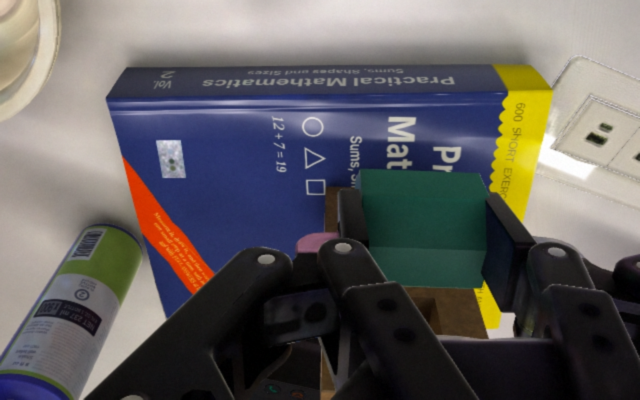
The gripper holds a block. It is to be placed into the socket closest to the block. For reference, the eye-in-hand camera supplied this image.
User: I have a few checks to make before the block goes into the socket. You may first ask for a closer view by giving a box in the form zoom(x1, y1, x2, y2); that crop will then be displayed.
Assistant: zoom(200, 40, 560, 400)
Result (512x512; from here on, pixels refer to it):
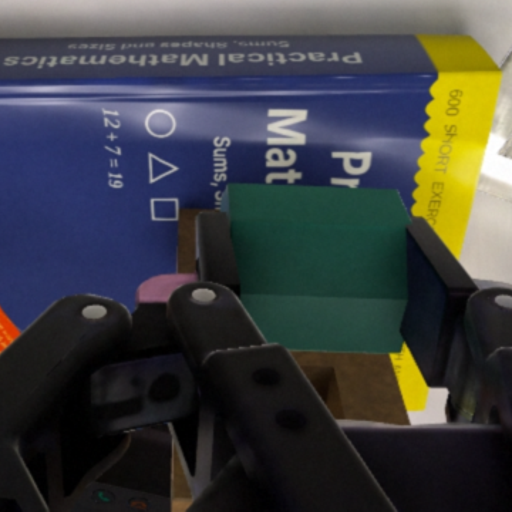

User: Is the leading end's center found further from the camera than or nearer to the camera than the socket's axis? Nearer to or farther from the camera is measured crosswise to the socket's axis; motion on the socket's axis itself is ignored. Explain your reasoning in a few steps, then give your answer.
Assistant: Leading end at (295, 329), socket at (273, 413)
Gap along the axis ≈ 43.9 mm
Pushed straight in, it lands at (276, 440)
Its miss has a component of 25.2 px nearer to the camera
Scale that way ≈ 2.69 px/mm
Offset = 25.2 / 2.69 = 9.4 mm
Final answer: Nearer

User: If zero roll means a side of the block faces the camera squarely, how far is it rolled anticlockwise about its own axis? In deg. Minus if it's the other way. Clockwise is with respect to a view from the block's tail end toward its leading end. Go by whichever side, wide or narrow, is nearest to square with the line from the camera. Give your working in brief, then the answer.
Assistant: Across its leading end, its midline runs from (216, 326) to (373, 331)
Square to the camera, that would run from (218, 313) to (375, 345)
So it's rolled about 14° anticlockwise
Final answer: +14

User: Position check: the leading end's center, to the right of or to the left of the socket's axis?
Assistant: Right

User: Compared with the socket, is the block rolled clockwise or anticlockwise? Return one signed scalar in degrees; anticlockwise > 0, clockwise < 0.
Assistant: +1

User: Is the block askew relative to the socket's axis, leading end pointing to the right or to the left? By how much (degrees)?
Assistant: Left, 1°

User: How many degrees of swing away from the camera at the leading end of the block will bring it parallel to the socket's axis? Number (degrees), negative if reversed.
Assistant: +1

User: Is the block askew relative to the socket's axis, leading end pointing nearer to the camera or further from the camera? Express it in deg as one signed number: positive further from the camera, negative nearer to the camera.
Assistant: -1

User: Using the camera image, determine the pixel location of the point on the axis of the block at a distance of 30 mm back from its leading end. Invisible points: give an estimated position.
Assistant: (312, 232)

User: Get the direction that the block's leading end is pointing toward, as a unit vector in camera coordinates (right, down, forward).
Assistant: [-0.04, 0.82, 0.57]

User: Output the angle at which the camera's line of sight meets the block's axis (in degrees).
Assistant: 48°
